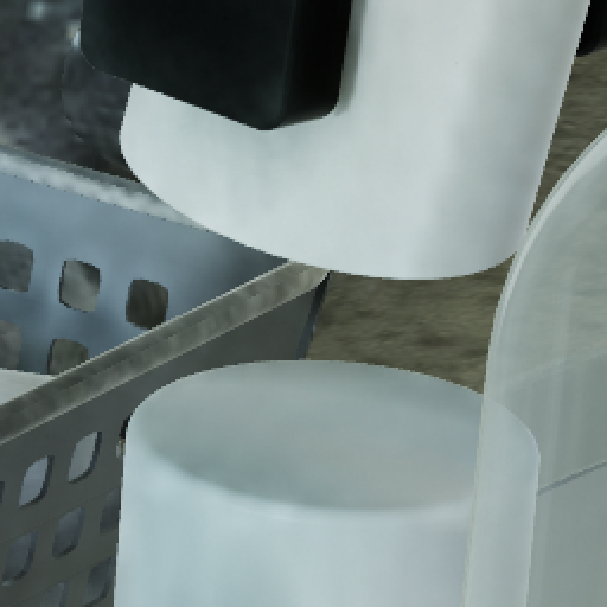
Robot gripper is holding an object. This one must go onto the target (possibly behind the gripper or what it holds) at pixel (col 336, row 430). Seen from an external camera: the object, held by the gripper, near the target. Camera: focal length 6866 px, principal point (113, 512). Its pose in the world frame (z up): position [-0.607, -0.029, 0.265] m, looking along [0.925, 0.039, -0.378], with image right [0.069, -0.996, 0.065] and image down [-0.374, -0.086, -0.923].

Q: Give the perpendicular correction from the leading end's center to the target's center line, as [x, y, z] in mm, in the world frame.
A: [-0.4, -2.8, 0.0]
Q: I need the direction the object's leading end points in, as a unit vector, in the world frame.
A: [0.06, 0.16, -0.99]
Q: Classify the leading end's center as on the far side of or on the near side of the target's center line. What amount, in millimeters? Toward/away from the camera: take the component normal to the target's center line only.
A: 0.4 mm to the far side
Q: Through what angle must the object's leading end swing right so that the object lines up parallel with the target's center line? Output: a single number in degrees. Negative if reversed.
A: +9
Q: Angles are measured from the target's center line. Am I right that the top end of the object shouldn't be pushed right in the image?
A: Yes
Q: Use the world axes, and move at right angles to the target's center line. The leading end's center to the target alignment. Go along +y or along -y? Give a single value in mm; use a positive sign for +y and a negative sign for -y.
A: -2.8
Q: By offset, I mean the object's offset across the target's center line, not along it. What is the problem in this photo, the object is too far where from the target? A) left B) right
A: A
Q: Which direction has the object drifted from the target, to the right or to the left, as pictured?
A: It has drifted to the left.
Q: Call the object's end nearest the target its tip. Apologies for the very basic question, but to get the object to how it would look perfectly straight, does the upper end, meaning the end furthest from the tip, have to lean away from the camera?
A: Yes
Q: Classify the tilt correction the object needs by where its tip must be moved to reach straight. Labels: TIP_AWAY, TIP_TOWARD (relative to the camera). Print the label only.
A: TIP_TOWARD
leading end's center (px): (323, 183)
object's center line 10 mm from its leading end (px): (352, 73)
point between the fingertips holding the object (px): (366, 67)
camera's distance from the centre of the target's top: 56.7 cm
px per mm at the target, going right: 12.1
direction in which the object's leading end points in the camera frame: [-0.22, 0.88, 0.43]
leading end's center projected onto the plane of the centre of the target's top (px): (303, 426)
